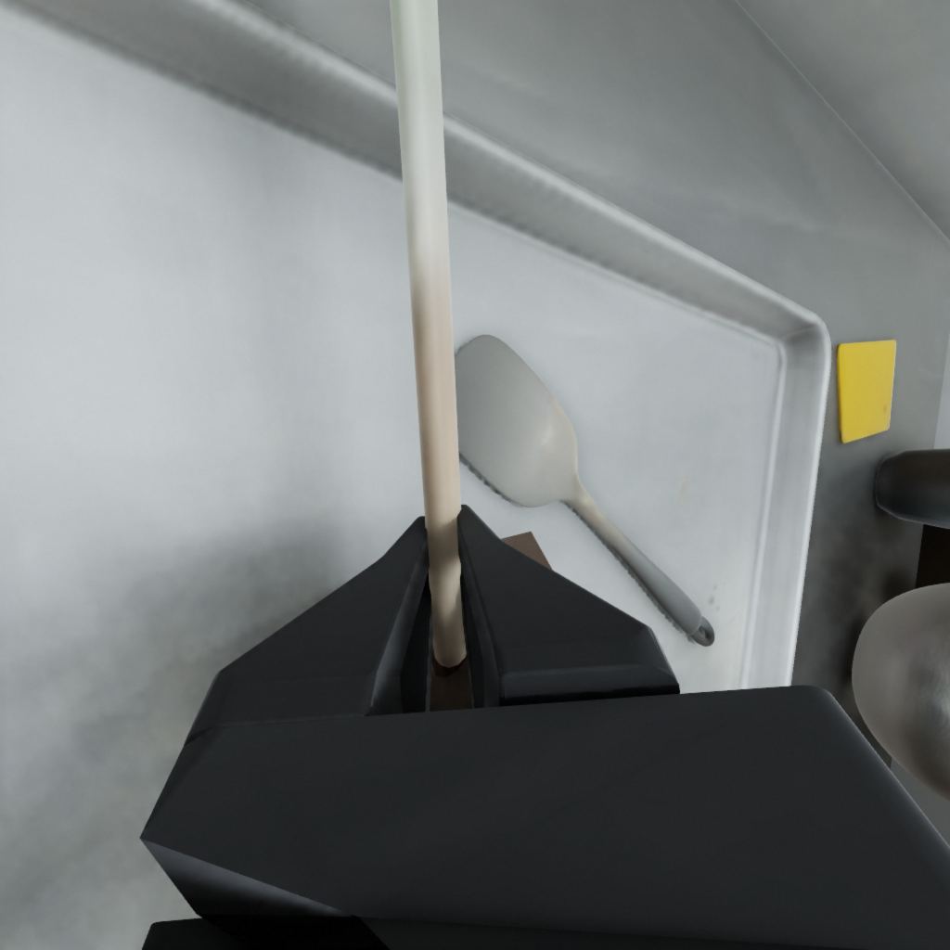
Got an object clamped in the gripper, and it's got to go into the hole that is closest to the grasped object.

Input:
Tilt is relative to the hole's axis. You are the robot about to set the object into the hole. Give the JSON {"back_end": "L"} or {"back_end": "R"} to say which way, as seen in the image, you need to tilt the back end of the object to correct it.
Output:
{"back_end": "L"}
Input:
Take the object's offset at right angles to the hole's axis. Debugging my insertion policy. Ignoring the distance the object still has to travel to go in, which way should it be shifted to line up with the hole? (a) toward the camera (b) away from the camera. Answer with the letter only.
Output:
b
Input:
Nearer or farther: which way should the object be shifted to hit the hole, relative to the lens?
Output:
Farther
